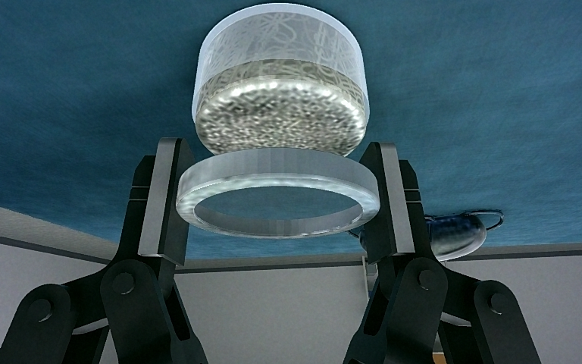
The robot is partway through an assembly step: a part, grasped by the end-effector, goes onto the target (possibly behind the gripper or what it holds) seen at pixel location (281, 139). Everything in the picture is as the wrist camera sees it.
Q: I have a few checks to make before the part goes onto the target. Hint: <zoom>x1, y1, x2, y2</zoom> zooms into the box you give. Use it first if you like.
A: <zoom>160, 0, 440, 280</zoom>
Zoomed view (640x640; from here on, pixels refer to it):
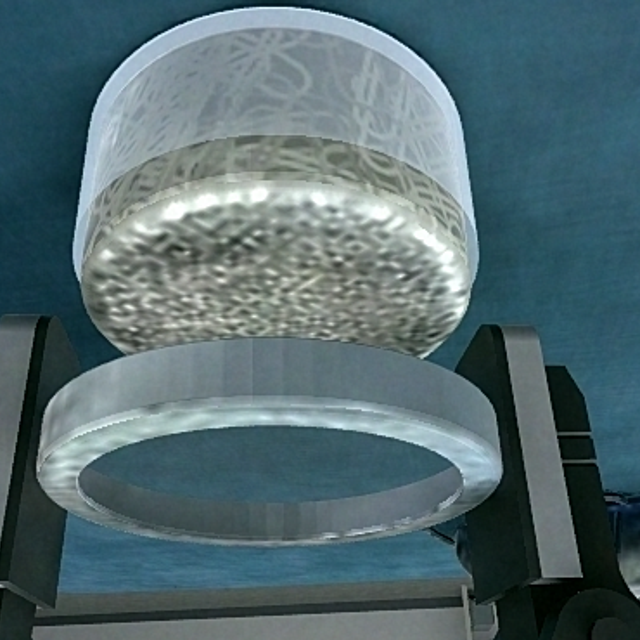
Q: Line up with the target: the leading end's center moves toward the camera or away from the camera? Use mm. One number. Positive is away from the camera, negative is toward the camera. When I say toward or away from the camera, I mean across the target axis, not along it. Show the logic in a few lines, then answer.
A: Leading end at (272, 443), target at (277, 318)
Gap along the axis ≈ 17.7 mm
Pushed straight on, it lands at (272, 336)
Its miss has a component of 17.5 px away from the camera
Scale that way ≈ 3.42 px/mm
Offset = 17.5 / 3.42 = 5.1 mm
Answer: -5.1
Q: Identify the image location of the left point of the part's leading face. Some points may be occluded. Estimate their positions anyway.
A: (52, 444)
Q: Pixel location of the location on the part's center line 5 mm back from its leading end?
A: (272, 477)
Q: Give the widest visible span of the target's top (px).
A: 392 px
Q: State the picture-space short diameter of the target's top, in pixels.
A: 212 px
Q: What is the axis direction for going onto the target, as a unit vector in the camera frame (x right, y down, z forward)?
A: [-0.01, -0.92, 0.40]
